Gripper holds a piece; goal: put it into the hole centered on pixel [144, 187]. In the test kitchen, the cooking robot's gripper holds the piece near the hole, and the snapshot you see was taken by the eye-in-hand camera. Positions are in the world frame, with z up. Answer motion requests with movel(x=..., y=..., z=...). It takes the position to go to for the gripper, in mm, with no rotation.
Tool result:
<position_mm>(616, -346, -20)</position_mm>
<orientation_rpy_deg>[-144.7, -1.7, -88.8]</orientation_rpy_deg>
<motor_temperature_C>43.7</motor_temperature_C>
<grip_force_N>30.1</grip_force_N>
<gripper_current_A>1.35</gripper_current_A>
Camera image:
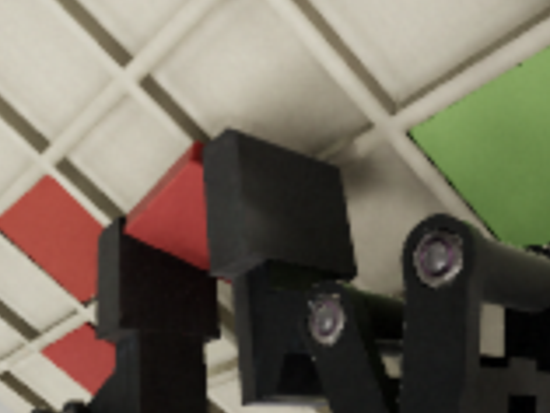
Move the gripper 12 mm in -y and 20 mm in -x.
movel(x=596, y=-358, z=-20)
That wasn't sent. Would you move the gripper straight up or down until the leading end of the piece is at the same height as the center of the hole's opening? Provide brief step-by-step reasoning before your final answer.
Now at (616, -346, -20)
Move by (0, 0, -7)
x: 616 + 0 = 616
y: -346 + 0 = -346
z: -20 - 7 = -27
Answer: movel(x=616, y=-346, z=-27)
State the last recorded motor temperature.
43.7 C
